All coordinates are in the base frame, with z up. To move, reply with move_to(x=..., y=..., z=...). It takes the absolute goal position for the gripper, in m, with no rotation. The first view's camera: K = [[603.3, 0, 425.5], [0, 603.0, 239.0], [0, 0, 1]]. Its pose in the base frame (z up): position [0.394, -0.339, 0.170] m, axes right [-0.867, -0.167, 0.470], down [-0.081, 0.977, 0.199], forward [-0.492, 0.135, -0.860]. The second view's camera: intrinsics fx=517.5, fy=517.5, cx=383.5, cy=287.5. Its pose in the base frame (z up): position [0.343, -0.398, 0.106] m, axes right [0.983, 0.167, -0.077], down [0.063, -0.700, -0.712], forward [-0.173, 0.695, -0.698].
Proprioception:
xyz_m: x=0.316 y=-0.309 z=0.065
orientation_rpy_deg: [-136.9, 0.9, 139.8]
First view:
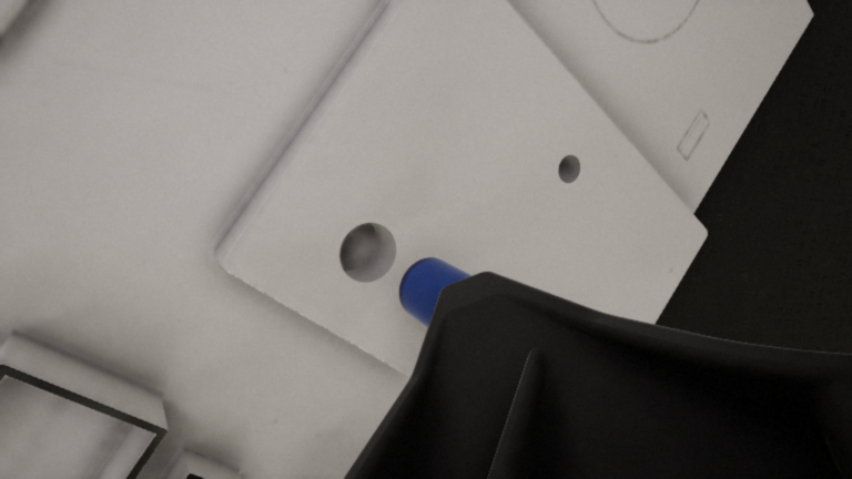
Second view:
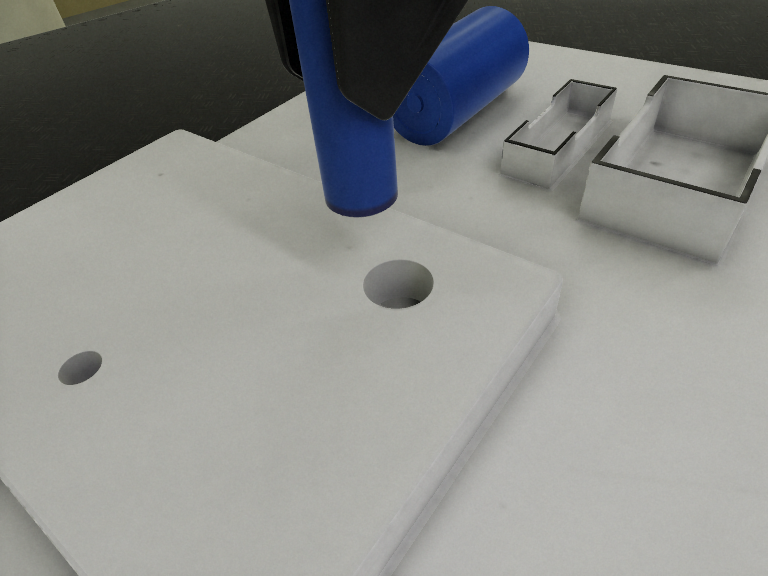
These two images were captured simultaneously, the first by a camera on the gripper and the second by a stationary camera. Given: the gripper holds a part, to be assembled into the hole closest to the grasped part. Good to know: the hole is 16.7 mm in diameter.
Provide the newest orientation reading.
[-136.9, 0.9, 139.8]

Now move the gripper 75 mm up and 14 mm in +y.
move_to(x=0.316, y=-0.295, z=0.140)

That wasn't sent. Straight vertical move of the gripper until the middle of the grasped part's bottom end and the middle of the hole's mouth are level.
move_to(x=0.316, y=-0.309, z=0.043)
